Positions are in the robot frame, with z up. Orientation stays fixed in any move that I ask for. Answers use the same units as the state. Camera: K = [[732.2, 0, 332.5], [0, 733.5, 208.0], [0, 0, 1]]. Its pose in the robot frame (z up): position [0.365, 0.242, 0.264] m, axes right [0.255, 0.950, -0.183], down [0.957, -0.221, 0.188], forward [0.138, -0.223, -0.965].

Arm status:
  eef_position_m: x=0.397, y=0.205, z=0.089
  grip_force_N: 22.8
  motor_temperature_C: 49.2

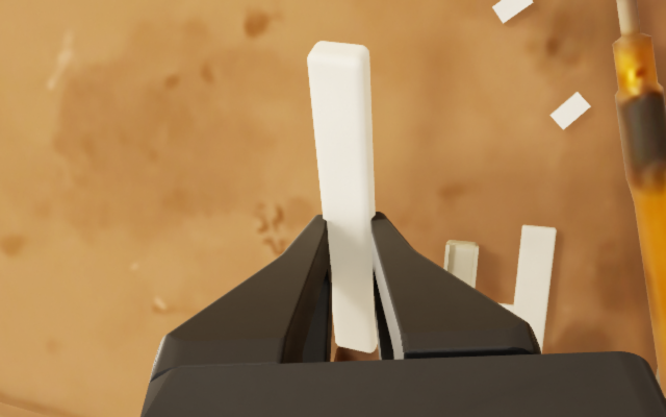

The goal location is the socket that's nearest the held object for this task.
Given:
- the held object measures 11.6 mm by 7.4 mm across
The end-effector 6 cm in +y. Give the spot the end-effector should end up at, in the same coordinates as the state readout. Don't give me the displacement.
x=0.397, y=0.265, z=0.089
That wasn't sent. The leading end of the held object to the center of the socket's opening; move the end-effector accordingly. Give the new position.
x=0.406, y=0.201, z=0.079
